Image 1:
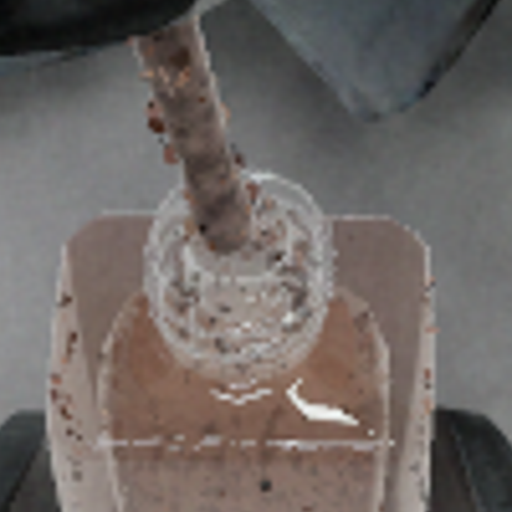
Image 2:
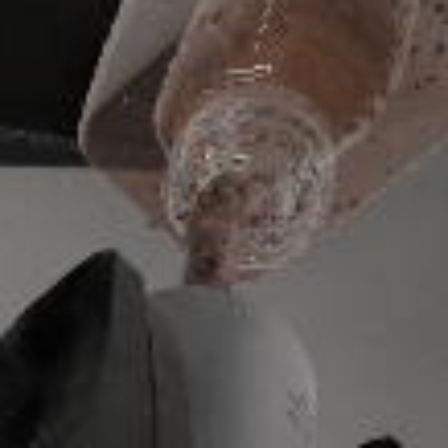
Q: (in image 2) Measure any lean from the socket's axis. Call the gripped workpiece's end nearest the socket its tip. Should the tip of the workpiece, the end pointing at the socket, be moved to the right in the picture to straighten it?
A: Yes
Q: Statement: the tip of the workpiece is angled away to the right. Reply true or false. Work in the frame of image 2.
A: false
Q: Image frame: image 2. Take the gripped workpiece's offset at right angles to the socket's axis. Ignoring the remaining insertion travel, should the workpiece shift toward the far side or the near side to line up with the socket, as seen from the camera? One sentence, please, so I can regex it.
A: It should shift toward the far side.
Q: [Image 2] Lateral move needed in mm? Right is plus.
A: 1.7 mm
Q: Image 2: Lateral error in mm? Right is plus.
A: -1.7 mm
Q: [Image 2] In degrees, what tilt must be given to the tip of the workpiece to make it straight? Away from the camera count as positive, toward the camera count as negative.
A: -9°
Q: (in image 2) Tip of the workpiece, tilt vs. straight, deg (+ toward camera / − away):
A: -9°
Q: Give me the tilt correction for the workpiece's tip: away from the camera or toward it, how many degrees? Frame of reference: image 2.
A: Toward the camera, 9°
